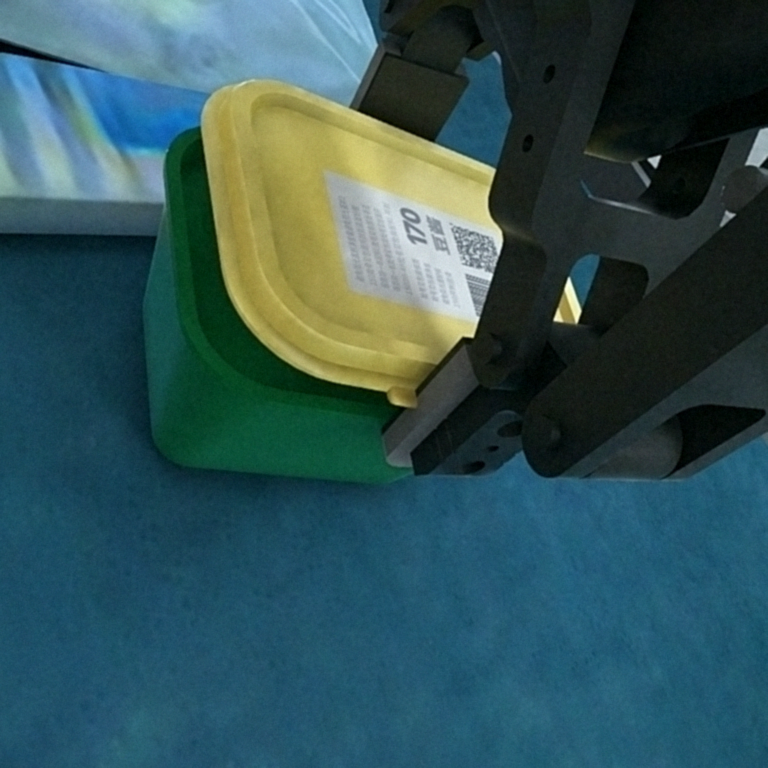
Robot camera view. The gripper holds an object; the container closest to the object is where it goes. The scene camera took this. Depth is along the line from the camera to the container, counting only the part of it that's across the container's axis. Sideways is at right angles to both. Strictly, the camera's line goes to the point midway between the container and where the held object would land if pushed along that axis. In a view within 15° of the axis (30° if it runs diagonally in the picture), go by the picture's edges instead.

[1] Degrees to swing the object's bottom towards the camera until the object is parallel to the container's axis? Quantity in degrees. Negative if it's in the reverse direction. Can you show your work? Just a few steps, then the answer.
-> Bottom at [414, 257]
10 mm back along its center line: [441, 228]
If it were straight, that would be at [440, 228]
The difference has a component of 0.3 px away from the camera
At about 2.53 px/mm, that's 0.3 / 2.53 = 0.1 mm
Its back end leans asin(0.1 / 10) = 1° that way, so its bottom points towards the camera
=> -1

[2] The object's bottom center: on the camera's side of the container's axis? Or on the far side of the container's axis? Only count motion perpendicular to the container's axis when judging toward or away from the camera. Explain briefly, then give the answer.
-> Bottom at [414, 257], container at [373, 281]
Gap along the axis ≈ 10.6 mm
Pushed straight on, it lands at [389, 285]
Its miss has a component of 8.3 px away from the camera
Scale that way ≈ 2.68 px/mm
Offset = 8.3 / 2.68 = 3.1 mm
=> far side
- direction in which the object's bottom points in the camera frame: [-0.54, 0.50, 0.68]
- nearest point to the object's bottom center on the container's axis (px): [398, 253]
